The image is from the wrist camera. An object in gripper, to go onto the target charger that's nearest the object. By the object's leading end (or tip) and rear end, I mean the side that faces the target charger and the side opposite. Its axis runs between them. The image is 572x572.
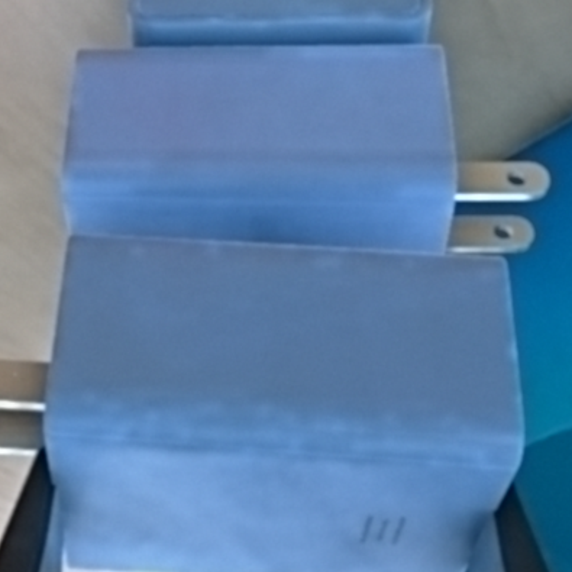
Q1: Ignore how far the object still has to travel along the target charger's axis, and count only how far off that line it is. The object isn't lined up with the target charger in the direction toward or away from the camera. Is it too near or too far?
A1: Too near
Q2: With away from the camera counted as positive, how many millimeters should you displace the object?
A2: 7.4 mm
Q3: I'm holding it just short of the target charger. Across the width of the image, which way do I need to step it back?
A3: To the left.
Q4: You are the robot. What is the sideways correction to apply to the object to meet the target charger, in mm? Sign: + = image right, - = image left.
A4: -2.3 mm
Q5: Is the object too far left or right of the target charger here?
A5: right
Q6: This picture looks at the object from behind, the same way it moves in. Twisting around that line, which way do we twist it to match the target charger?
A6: Counterclockwise.
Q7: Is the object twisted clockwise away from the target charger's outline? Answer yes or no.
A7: Yes
